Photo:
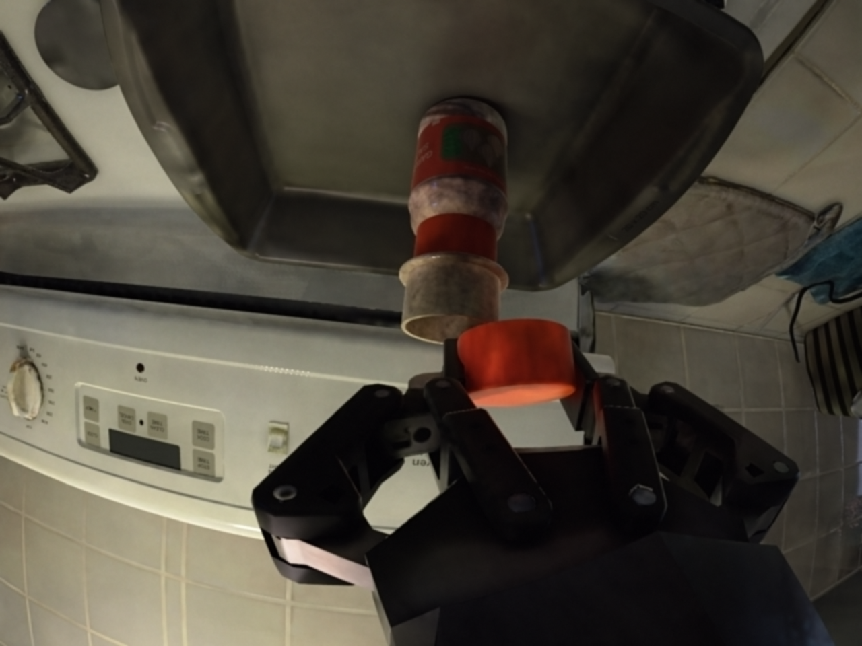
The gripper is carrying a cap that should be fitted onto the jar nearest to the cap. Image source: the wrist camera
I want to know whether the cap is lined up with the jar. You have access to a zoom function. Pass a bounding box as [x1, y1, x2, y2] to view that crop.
[310, 160, 650, 500]
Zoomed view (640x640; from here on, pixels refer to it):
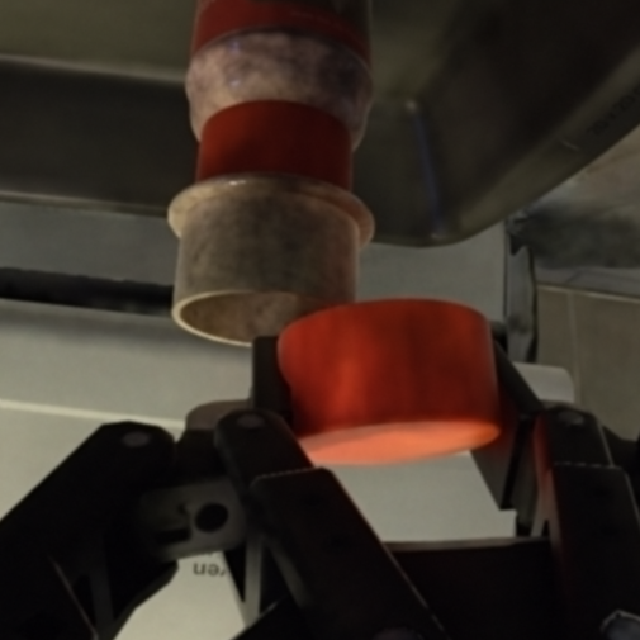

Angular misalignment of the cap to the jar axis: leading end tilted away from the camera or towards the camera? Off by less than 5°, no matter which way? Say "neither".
neither

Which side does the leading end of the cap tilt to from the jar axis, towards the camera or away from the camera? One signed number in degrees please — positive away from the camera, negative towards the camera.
2

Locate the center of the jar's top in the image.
[264, 323]

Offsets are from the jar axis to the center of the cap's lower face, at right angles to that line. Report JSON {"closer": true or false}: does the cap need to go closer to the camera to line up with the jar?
{"closer": false}

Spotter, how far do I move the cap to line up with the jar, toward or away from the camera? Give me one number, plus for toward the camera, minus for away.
-2 mm

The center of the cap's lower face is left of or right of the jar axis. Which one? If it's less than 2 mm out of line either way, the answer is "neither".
right

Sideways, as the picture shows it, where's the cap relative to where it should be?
Too far right

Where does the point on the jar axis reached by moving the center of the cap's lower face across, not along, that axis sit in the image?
[263, 335]

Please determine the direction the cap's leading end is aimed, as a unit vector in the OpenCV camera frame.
[-0.01, -0.93, 0.36]

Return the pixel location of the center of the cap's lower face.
[384, 337]

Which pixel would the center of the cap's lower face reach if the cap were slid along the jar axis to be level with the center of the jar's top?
[384, 324]

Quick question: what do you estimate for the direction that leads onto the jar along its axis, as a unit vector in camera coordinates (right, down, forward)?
[0.07, -0.94, 0.33]

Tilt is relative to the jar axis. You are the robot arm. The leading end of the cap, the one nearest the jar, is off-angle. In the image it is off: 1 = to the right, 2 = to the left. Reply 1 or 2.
2

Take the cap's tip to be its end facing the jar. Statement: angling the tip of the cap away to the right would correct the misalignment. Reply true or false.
true

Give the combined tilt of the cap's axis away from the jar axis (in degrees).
5
